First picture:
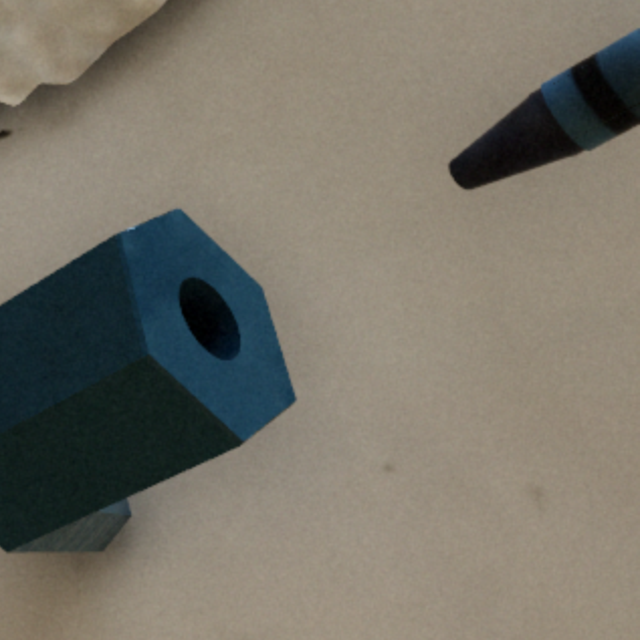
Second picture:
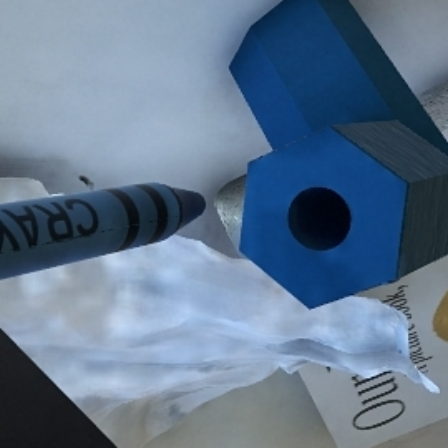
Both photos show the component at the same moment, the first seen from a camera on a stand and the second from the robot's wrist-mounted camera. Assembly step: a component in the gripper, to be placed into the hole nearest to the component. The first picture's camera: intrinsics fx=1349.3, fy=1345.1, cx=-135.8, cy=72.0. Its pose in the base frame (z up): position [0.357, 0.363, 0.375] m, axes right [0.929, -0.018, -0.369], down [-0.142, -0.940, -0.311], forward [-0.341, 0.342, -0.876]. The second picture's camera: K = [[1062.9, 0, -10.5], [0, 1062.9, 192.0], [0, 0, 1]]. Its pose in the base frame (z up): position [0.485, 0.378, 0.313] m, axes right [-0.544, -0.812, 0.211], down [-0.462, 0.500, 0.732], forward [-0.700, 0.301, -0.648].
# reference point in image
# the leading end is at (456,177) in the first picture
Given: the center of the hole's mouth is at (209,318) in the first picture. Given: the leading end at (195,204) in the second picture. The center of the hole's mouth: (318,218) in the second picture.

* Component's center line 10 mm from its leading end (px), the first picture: (543,129)
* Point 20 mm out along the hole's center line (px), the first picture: (358,238)
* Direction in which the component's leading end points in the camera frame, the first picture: [-0.62, 0.53, 0.58]
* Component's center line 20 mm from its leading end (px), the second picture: (123,218)
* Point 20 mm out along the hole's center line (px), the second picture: (270,232)
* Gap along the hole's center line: 29.2 mm
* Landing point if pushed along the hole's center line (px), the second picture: (274,188)
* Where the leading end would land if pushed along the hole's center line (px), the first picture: (238,295)
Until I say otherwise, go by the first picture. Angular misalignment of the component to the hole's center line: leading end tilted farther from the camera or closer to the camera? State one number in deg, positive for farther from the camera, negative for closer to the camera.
-1
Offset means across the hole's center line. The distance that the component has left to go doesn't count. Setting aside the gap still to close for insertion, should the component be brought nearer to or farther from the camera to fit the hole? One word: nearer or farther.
nearer
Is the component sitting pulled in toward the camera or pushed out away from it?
Pushed out away from the camera, 8.5 mm.
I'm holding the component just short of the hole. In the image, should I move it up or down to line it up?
down
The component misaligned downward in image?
No
